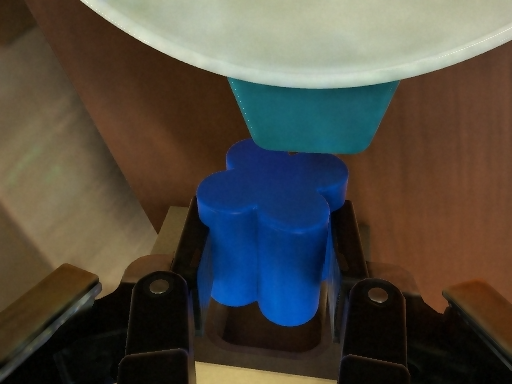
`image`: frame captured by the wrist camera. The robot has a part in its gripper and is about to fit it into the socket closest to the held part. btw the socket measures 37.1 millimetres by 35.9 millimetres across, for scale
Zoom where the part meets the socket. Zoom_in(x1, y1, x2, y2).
zoom_in(100, 84, 400, 384)
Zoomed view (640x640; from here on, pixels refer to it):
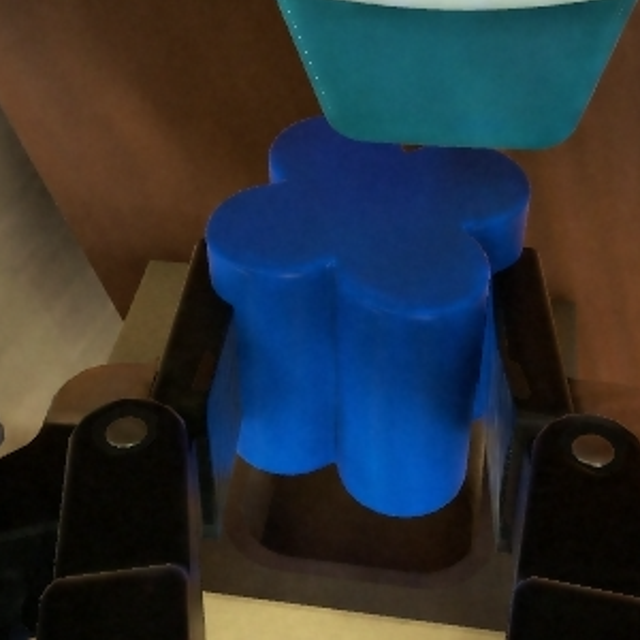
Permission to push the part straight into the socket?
No. Twist the part 15° counterclockwise, as seen from its back end. Then slide it straight in.
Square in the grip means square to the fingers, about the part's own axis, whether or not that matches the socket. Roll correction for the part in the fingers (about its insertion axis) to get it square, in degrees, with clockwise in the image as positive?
-21°
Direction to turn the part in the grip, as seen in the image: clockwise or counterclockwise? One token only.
counterclockwise
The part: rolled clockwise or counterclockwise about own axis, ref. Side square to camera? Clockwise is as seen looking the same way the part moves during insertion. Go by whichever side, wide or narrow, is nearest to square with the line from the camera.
Clockwise
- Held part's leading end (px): (367, 404)
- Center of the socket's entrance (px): (367, 466)
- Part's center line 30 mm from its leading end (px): (370, 259)
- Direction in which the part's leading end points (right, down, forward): [0.01, 0.76, 0.65]
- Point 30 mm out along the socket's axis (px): (370, 337)
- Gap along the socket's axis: 0.0147 m
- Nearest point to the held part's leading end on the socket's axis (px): (368, 407)
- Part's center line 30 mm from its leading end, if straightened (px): (371, 259)
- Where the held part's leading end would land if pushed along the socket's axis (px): (366, 463)
